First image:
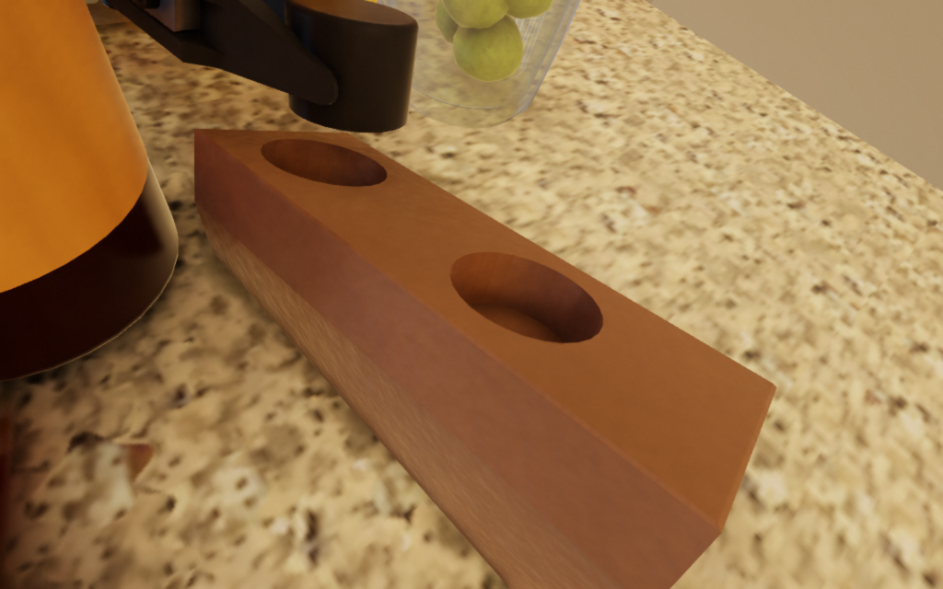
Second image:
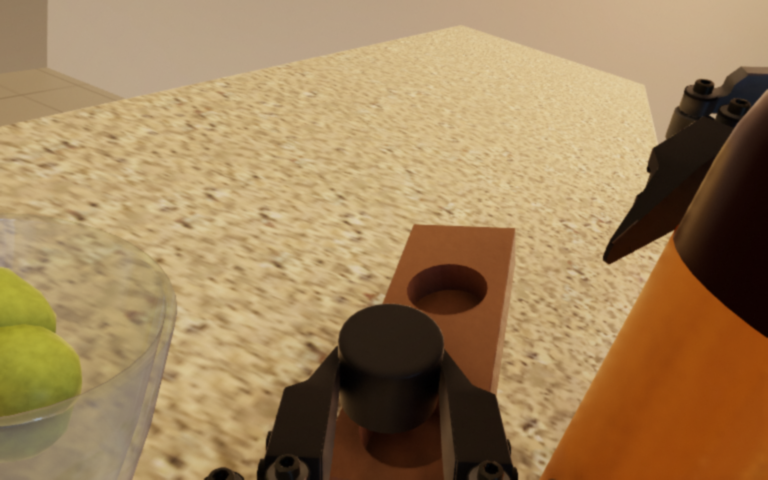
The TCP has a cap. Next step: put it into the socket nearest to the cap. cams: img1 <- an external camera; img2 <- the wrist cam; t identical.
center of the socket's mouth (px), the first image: (326, 161)
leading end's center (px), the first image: (349, 109)
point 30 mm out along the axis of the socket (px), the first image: (343, 42)
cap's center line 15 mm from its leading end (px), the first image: (352, 48)
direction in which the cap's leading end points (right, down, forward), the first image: [-0.20, 0.77, 0.61]
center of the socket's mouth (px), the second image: (409, 423)
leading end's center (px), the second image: (388, 392)
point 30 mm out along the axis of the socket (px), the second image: (399, 356)
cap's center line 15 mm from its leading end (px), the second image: (390, 358)
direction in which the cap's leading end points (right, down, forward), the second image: [-0.03, 0.82, 0.57]
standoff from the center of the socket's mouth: 14.1 mm
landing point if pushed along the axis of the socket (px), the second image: (393, 422)
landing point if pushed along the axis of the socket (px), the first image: (342, 160)

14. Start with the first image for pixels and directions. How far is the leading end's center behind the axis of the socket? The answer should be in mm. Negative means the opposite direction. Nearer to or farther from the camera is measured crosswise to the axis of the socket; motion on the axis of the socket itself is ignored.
3.5

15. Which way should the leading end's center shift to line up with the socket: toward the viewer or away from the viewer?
toward

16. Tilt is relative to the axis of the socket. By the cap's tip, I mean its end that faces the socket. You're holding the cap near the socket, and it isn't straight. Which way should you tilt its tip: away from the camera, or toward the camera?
toward

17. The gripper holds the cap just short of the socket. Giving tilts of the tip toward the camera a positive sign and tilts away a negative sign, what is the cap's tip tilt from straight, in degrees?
-6°

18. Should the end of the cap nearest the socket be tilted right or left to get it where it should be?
left

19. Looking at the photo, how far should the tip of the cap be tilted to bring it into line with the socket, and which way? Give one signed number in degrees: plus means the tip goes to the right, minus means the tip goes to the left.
-6°

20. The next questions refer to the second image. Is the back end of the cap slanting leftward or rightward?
It slants rightward.

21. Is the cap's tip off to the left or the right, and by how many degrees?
The left, 9°
